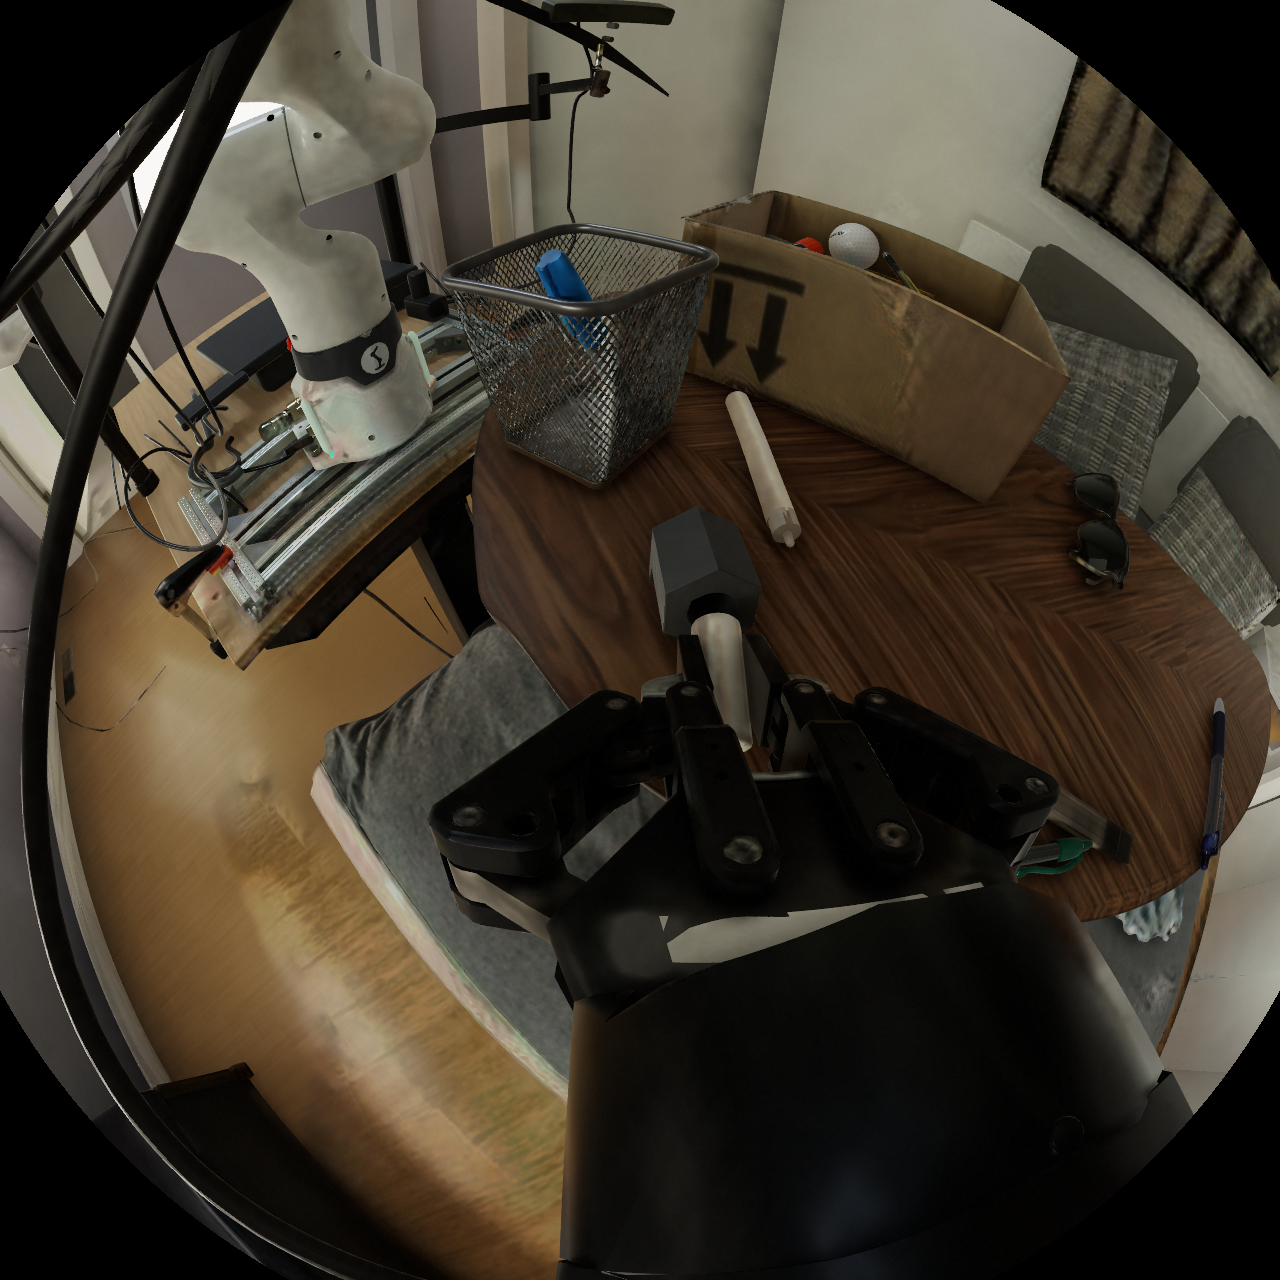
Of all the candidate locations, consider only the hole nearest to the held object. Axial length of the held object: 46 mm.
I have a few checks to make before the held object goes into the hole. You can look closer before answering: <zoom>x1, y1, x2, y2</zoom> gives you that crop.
<zoom>630, 520, 830, 720</zoom>
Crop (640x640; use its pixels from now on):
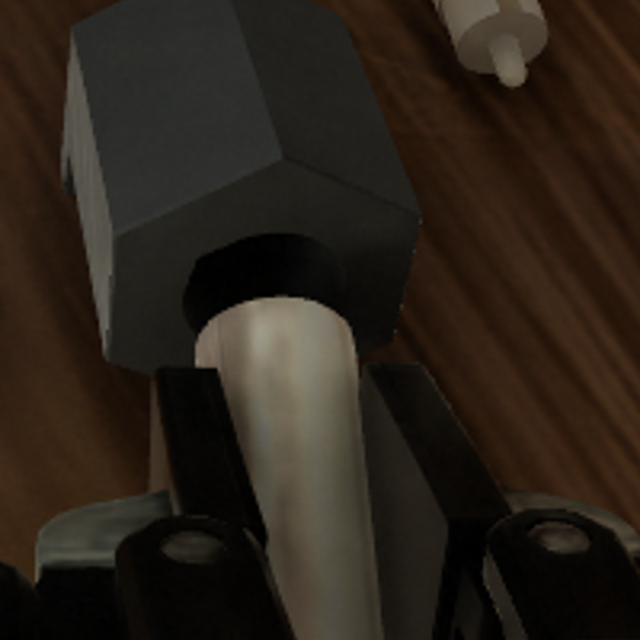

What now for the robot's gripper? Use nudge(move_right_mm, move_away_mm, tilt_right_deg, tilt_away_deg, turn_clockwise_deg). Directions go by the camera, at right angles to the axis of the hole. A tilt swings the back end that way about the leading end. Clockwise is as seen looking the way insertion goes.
nudge(0.3, -0.2, 8, -10, 0)

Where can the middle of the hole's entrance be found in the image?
[262, 292]

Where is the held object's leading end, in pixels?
[270, 334]

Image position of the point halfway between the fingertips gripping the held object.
[283, 457]

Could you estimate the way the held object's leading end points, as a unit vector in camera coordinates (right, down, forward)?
[-0.01, -0.87, 0.50]

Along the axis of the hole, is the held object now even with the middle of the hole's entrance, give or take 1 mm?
no

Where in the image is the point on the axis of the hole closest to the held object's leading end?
[273, 332]

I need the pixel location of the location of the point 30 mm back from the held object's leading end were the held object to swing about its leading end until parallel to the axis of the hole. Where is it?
[328, 553]

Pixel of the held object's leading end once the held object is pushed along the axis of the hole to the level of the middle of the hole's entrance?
[260, 294]
